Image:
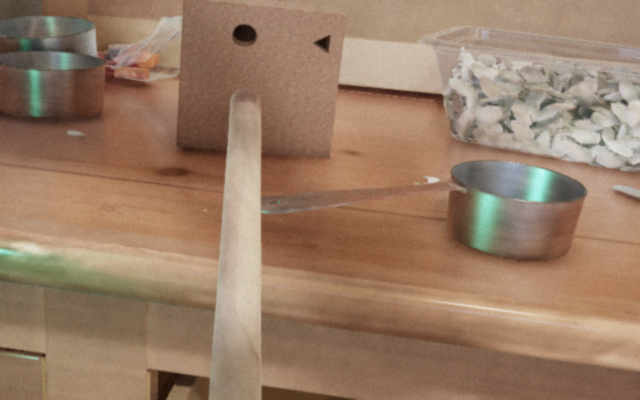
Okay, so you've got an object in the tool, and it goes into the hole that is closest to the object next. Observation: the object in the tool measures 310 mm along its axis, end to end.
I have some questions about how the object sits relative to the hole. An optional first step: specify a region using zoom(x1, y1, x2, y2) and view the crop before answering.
zoom(170, 0, 340, 170)
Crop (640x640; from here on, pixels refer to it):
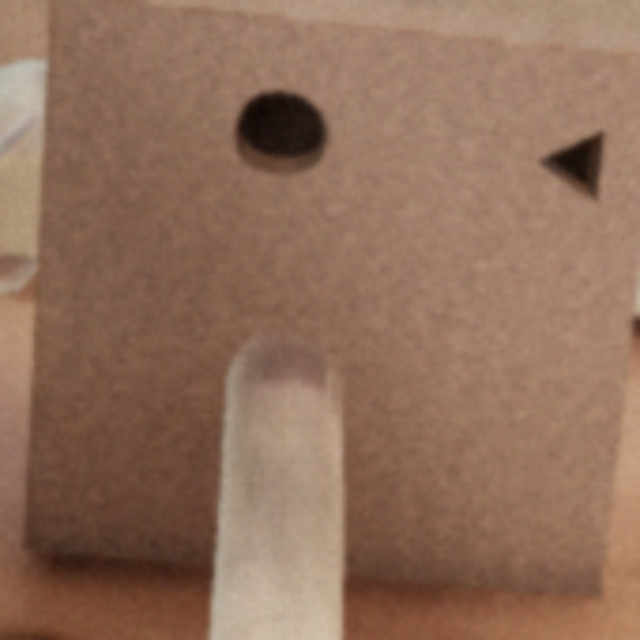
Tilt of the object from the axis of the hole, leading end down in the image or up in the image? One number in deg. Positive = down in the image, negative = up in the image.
-17
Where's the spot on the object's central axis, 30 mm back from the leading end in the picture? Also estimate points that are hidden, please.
[279, 523]
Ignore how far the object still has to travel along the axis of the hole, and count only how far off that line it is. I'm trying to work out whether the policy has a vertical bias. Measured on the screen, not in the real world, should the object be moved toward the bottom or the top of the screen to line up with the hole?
Top
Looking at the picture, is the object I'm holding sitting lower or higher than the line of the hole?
lower
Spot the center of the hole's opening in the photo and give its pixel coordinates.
[280, 135]
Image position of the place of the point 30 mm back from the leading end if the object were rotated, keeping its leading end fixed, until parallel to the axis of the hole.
[279, 436]
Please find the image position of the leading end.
[284, 369]
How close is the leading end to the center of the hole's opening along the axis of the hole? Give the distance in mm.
Unclear when looking along the axis: probably 122 to 168 mm. A side view would help.
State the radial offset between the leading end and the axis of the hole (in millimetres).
5 mm
